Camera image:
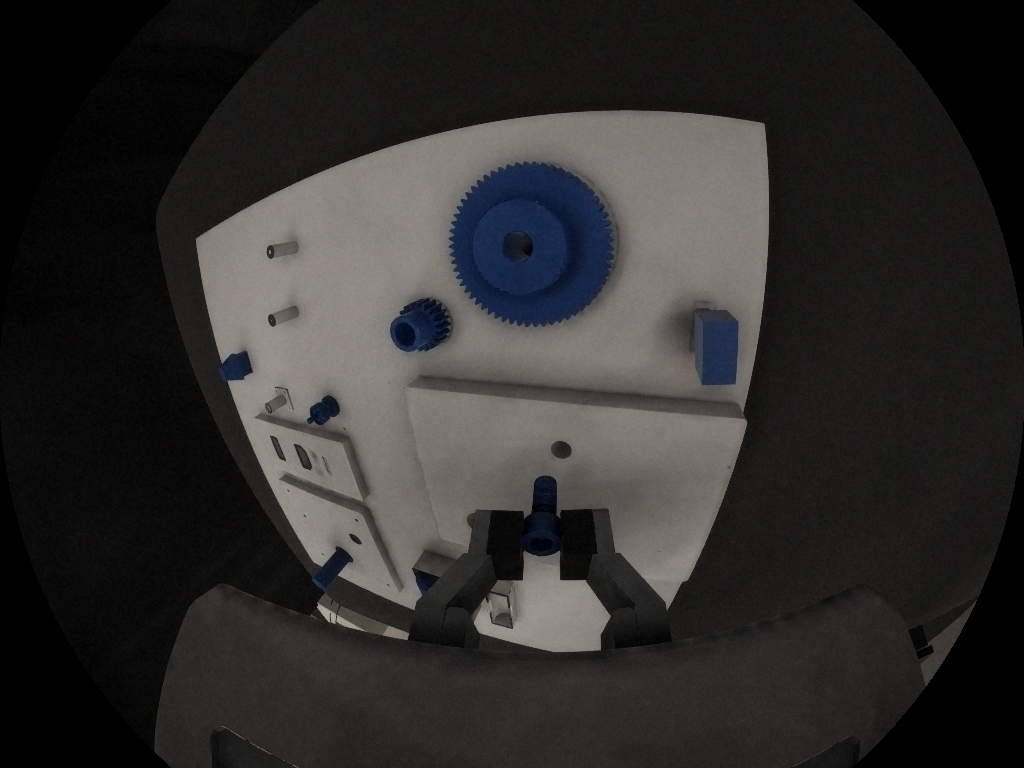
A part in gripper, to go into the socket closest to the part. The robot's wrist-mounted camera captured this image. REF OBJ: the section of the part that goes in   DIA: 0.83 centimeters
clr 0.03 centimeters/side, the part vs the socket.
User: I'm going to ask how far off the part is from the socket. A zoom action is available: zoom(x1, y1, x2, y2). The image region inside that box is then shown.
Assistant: zoom(440, 390, 610, 560)
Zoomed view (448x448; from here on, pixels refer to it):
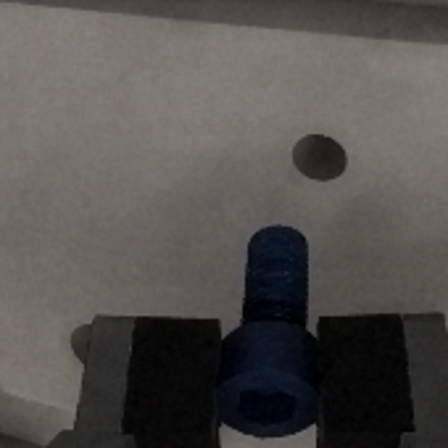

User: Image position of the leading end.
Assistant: (278, 244)

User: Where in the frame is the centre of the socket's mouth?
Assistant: (319, 158)

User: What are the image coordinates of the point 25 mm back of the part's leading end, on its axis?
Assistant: (268, 382)

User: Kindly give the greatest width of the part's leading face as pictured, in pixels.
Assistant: 60 px

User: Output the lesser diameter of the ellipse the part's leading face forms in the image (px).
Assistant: 44 px

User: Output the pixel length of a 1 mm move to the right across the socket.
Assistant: 6.2

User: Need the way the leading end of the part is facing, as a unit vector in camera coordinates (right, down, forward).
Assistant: [0.12, -0.42, 0.90]

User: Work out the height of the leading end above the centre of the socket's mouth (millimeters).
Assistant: 25.8 mm

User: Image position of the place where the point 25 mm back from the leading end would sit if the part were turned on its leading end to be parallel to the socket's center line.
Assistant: (224, 376)

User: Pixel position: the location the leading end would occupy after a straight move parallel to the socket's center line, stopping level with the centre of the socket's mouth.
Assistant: (317, 142)

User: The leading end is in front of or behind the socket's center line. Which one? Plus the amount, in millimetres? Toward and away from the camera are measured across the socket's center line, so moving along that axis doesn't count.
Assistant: In front, 2.9 mm

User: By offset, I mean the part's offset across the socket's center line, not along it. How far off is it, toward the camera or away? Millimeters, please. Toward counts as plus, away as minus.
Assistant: +2.9 mm

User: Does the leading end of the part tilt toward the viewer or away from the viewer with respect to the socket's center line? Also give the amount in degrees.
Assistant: Away, 2.7°

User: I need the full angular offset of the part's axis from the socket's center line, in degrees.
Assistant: 11.8°
